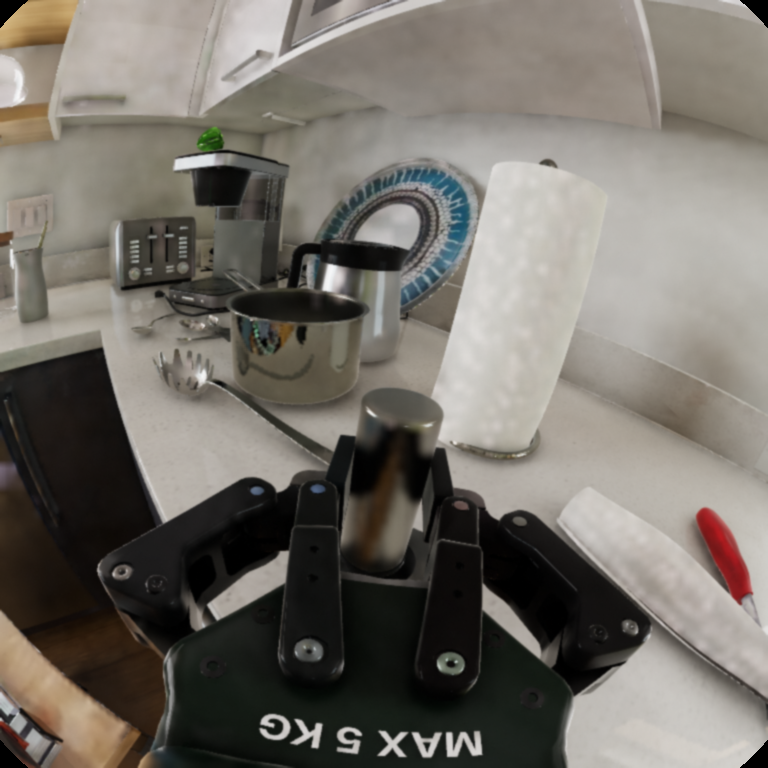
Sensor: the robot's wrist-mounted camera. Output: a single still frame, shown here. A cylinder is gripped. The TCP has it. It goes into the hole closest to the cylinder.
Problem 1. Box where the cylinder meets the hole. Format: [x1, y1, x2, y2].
[240, 390, 510, 660]
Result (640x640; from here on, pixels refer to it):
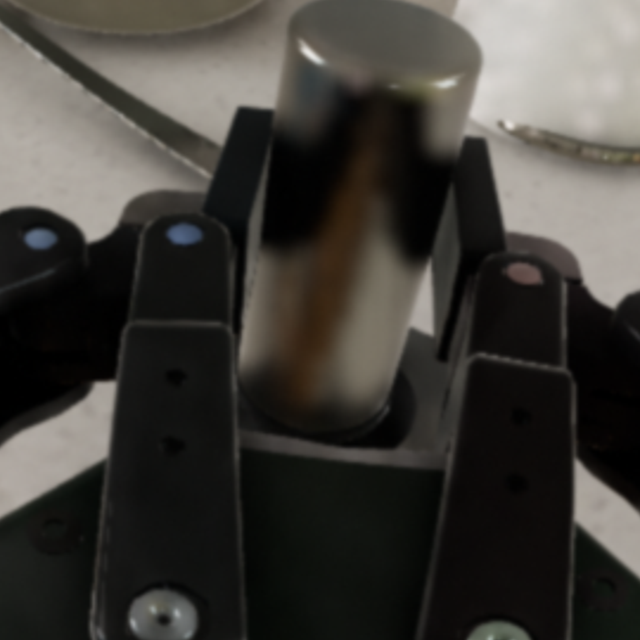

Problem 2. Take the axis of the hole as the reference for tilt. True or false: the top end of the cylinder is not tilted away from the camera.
False

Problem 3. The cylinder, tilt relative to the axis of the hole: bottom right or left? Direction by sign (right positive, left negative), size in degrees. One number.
-1

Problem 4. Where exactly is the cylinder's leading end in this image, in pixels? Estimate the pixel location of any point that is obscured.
[312, 384]

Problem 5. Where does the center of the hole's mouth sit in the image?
[337, 399]

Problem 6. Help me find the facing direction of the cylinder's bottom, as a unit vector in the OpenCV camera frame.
[-0.16, 0.92, 0.36]

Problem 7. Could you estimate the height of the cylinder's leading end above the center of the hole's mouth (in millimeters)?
3.5 mm

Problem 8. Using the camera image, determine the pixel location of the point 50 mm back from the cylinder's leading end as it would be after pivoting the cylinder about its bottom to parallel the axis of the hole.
[346, 204]

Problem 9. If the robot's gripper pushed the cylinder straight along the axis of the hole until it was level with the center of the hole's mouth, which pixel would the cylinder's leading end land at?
[310, 394]
